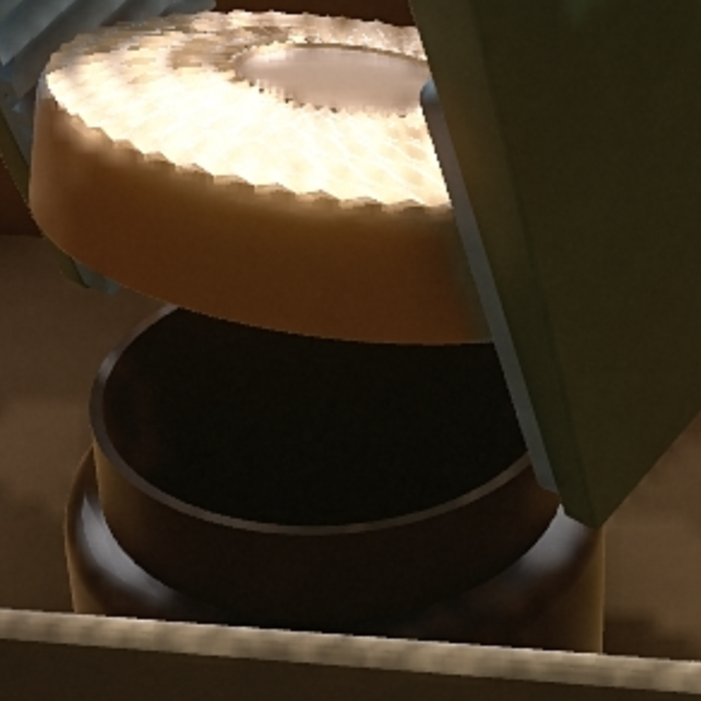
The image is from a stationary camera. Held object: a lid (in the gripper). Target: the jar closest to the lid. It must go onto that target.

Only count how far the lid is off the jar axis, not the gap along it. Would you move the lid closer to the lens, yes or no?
No
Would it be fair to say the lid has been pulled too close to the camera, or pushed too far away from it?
pulled
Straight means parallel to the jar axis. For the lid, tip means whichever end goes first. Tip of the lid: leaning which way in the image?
Left
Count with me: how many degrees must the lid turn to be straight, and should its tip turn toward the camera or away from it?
11 degrees, away from the camera.
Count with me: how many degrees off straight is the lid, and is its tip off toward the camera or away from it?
11 degrees, toward the camera.
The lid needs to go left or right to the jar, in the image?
Left
